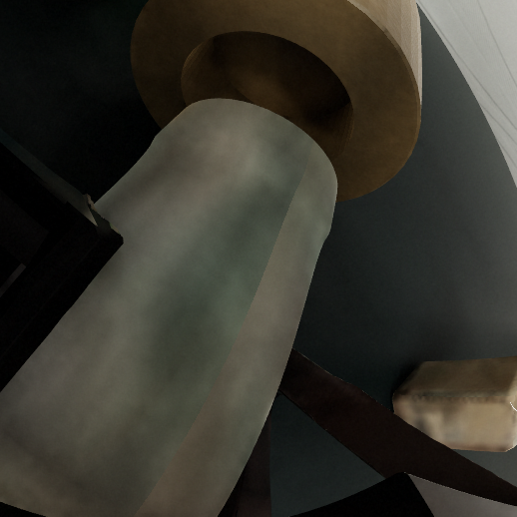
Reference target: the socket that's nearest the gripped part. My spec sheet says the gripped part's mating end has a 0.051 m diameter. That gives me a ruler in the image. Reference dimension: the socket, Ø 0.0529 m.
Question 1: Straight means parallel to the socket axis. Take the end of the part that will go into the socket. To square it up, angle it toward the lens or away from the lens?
Away from the lens

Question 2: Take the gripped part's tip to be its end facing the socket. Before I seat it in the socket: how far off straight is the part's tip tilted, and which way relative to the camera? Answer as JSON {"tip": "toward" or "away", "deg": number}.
{"tip": "toward", "deg": 4}

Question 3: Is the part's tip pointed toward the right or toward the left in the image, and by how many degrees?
Toward the right, 3°

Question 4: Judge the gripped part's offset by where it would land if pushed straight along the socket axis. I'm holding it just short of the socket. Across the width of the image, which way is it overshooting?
To the right.

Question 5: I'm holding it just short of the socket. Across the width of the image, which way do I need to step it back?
To the left.

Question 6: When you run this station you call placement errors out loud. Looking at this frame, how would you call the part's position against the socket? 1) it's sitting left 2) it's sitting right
2
